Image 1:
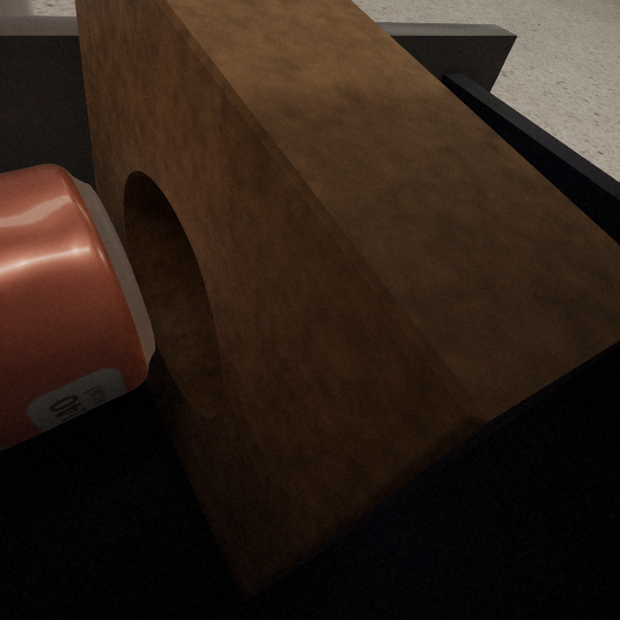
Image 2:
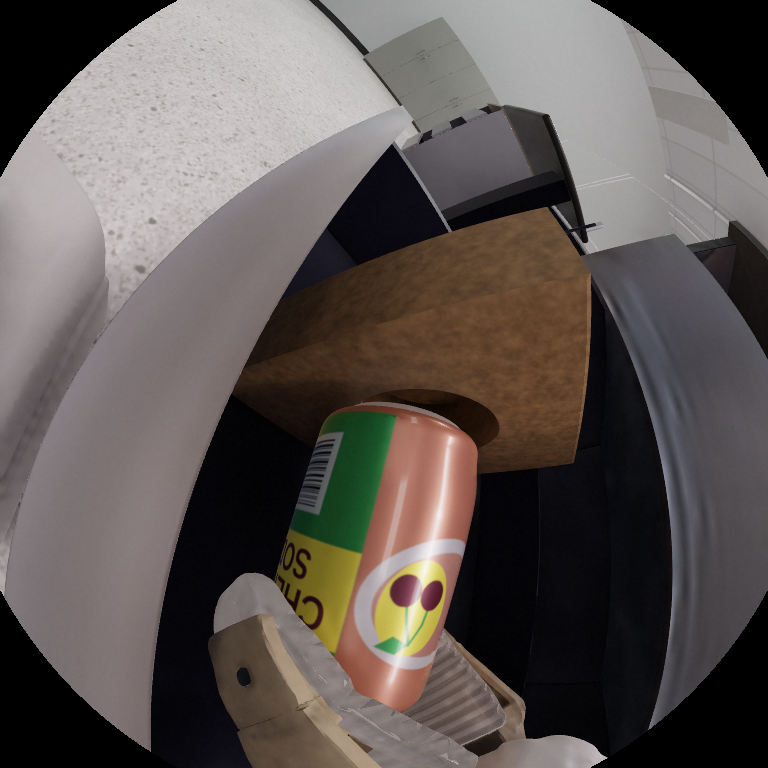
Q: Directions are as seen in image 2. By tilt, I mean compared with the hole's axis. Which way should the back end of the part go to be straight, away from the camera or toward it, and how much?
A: Toward the camera, 4 degrees.
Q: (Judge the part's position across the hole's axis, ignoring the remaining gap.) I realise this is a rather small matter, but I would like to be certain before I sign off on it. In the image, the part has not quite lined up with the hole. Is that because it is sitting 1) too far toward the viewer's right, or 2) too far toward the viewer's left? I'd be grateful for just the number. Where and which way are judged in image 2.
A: 2
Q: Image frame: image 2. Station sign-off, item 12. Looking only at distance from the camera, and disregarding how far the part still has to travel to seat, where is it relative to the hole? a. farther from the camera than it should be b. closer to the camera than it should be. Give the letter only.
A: b
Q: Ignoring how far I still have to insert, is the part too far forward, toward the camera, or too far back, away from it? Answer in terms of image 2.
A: It's too far forward.
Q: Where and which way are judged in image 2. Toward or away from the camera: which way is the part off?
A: Toward the camera
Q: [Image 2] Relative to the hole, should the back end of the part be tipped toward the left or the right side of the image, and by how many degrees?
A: Toward the right side, 6 degrees
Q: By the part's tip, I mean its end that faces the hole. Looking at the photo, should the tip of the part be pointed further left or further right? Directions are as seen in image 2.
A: It should be pointed further left.
